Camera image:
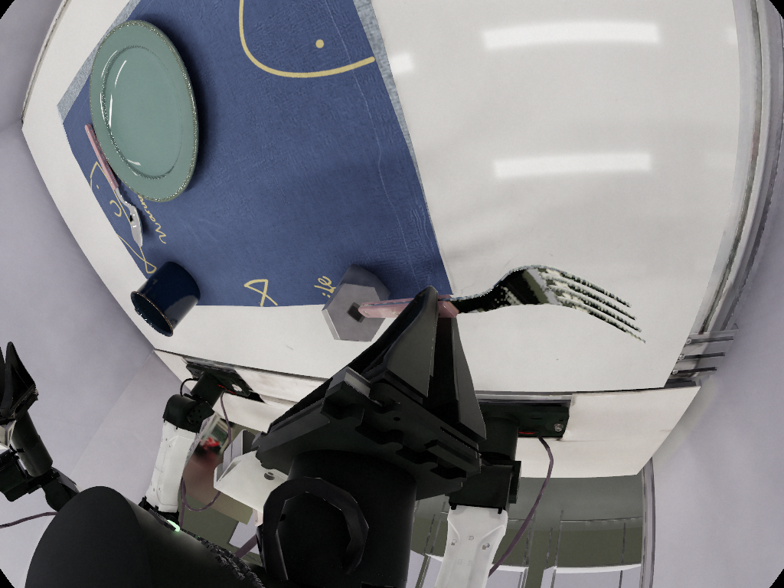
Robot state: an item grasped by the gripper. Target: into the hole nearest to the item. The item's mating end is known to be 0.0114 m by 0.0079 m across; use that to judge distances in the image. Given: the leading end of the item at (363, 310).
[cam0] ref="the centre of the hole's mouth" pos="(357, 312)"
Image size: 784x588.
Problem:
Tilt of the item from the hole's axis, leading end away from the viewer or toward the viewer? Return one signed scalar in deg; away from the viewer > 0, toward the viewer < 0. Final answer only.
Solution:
-3
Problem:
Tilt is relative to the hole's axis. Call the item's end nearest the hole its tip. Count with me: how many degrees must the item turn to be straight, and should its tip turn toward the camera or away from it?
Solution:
3 degrees, away from the camera.
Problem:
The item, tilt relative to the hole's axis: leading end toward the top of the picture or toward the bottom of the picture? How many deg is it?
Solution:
Up, 6°
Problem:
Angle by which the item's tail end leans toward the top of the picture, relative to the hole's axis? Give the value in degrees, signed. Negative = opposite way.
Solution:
-6
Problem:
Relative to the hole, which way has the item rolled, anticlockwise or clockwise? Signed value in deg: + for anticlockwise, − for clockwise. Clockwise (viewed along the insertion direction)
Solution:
-2
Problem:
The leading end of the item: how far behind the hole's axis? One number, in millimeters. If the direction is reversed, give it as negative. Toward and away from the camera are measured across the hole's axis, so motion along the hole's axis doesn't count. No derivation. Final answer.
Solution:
+0.7
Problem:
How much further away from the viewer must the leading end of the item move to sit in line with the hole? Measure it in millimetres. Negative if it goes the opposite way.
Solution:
-0.7
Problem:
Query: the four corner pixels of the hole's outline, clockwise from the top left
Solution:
(354, 301), (368, 312), (360, 323), (346, 312)
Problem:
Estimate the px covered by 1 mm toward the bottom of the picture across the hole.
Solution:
1.1
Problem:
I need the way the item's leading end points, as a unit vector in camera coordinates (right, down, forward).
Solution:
[-0.48, 0.06, 0.88]
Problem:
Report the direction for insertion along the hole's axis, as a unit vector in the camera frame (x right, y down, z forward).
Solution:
[-0.40, 0.15, 0.90]
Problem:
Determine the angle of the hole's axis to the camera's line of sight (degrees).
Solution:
19°
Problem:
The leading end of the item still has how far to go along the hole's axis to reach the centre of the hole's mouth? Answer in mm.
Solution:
Unclear from this far: about 0 to 29 mm. A closer look would help.
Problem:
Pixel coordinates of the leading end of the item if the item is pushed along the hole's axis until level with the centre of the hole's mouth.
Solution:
(358, 311)
